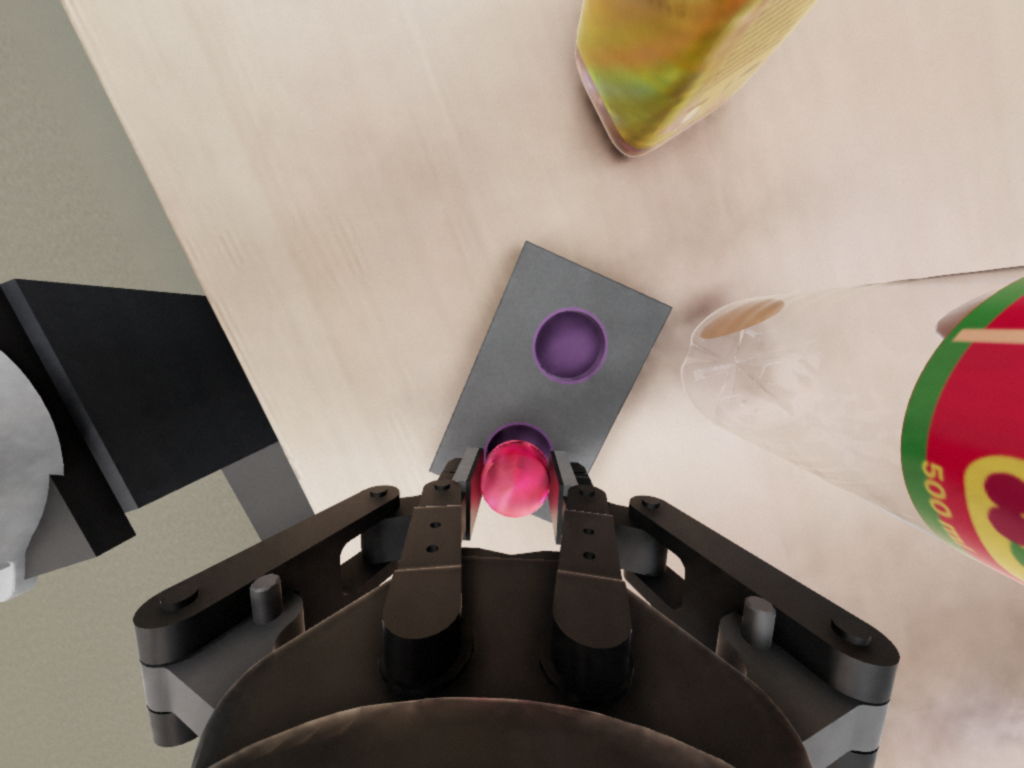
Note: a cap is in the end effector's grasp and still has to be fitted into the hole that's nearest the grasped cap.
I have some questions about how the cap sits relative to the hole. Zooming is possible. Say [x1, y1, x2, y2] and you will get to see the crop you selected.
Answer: [440, 400, 590, 550]
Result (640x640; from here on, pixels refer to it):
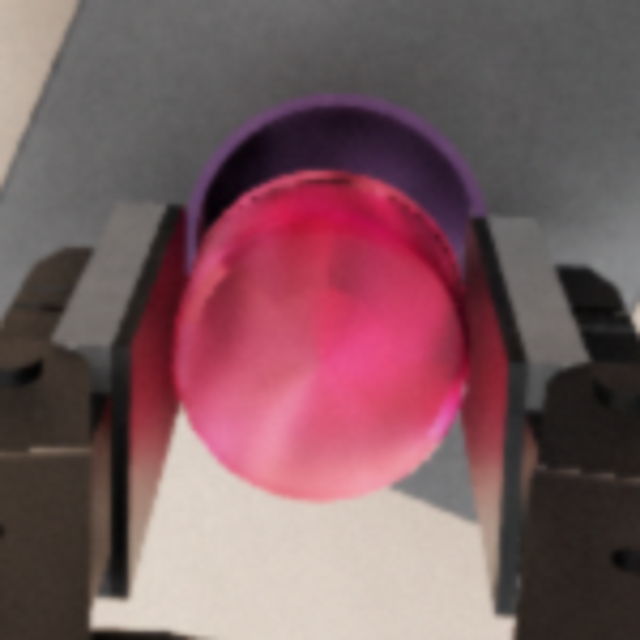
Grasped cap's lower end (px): (324, 306)
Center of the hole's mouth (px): (335, 242)
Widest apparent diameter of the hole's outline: 281 px
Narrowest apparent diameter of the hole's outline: 268 px
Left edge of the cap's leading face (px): (185, 300)
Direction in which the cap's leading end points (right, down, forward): [0.04, -0.11, 0.99]
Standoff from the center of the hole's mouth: 13.7 mm
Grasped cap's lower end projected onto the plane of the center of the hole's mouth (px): (326, 258)
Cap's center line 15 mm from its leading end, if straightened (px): (322, 369)
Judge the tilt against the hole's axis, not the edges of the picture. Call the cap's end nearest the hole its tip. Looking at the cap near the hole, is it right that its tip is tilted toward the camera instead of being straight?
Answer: No
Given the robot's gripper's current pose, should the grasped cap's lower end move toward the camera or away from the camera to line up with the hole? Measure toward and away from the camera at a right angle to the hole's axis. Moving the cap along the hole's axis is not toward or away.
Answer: Toward
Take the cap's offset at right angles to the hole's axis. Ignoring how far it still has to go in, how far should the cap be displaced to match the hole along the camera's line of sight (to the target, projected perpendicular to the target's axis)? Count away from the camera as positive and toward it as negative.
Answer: -2.0 mm
